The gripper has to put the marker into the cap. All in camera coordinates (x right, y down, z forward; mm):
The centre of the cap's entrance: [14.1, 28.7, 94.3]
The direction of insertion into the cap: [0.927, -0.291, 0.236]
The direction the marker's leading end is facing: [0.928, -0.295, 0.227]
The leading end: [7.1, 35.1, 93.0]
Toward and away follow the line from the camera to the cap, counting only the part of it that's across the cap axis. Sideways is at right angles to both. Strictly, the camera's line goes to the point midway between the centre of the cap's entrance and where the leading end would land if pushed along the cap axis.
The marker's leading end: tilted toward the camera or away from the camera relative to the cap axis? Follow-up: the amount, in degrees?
toward, 1 degree
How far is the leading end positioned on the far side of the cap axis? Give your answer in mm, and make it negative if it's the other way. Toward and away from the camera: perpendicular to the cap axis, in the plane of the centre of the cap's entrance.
2
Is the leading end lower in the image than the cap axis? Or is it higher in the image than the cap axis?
lower
